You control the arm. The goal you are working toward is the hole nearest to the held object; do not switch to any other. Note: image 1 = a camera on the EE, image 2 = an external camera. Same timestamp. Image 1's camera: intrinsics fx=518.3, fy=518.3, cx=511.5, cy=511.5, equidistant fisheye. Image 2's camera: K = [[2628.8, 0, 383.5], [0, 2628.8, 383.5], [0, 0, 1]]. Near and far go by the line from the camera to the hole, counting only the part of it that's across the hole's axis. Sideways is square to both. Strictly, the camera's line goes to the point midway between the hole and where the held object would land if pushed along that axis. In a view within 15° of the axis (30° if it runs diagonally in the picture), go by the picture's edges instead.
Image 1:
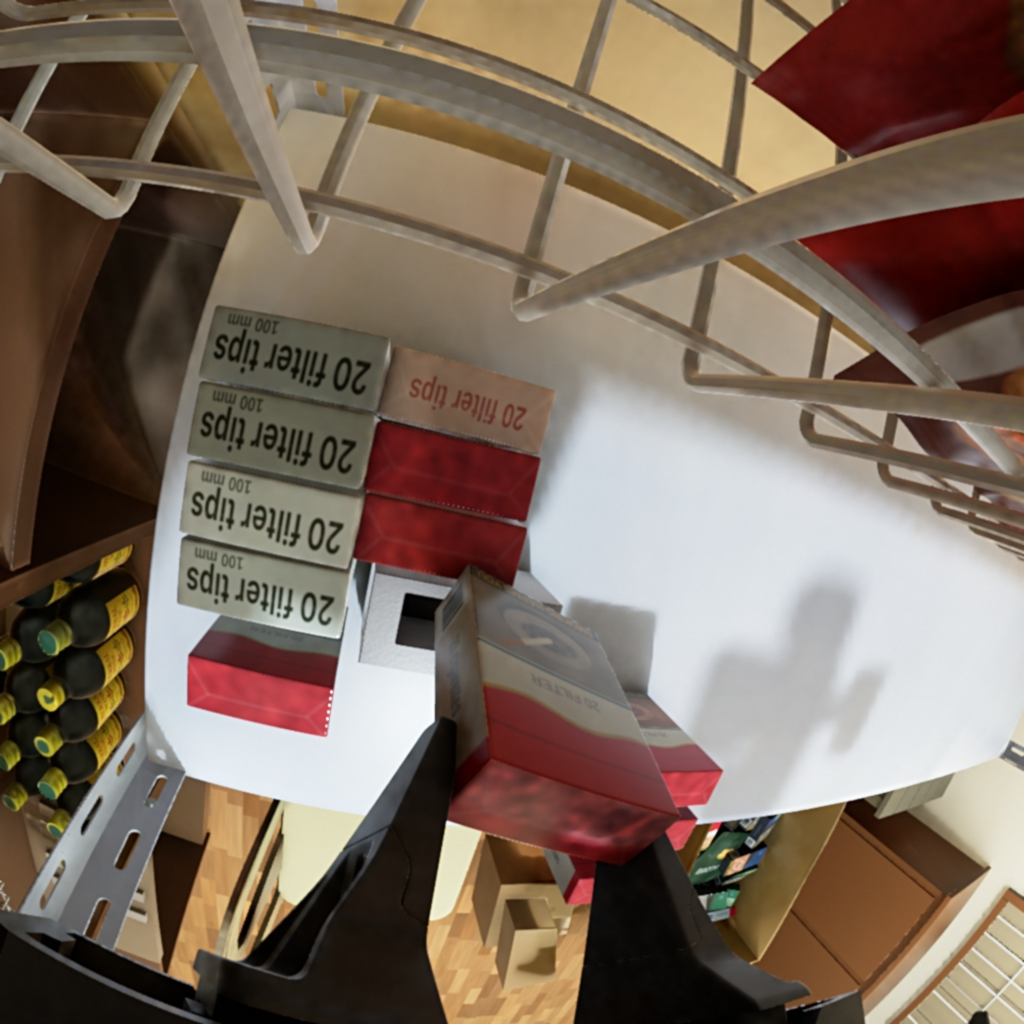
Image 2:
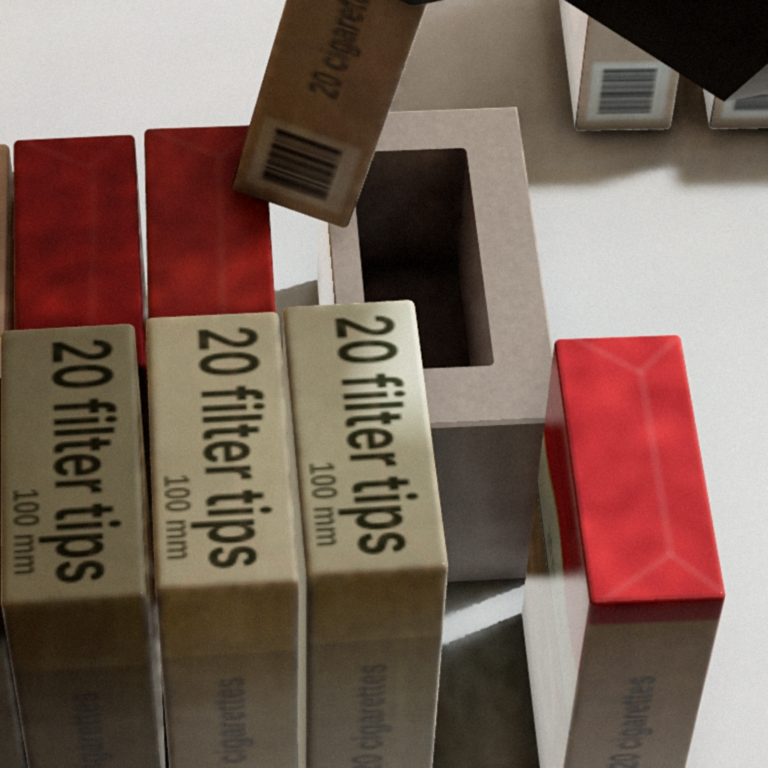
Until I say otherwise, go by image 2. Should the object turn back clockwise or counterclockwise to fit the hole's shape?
counterclockwise
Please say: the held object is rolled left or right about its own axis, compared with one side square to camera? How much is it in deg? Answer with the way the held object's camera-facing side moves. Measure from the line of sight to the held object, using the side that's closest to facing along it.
left, 1 deg
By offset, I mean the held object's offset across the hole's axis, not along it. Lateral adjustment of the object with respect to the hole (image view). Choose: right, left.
Right
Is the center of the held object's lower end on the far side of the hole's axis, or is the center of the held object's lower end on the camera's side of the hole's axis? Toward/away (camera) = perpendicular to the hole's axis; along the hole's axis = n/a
far side
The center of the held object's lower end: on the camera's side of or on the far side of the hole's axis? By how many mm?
far side, 8 mm
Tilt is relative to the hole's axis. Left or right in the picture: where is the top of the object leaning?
Right
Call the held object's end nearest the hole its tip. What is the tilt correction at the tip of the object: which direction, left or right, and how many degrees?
Right, 12°
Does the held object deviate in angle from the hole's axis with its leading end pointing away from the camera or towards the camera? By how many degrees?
away, 3 deg
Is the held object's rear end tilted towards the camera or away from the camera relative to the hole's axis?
towards
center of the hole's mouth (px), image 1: [465, 630]
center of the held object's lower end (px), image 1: [517, 623]
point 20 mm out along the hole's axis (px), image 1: [473, 649]
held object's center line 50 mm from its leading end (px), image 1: [541, 716]
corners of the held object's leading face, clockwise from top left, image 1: [469, 562], [595, 631], [559, 674], [434, 611]
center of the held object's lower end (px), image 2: [326, 105]
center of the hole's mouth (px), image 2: [420, 255]
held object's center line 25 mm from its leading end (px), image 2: [355, 16]
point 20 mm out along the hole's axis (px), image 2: [423, 186]
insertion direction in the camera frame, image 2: [-0.02, 0.61, 0.79]
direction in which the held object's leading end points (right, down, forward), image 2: [-0.23, 0.56, 0.80]
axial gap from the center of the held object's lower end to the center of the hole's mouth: 33 mm
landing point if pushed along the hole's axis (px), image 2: [325, 221]
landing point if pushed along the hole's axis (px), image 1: [498, 594]
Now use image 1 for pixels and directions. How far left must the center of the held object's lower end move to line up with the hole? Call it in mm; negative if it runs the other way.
19
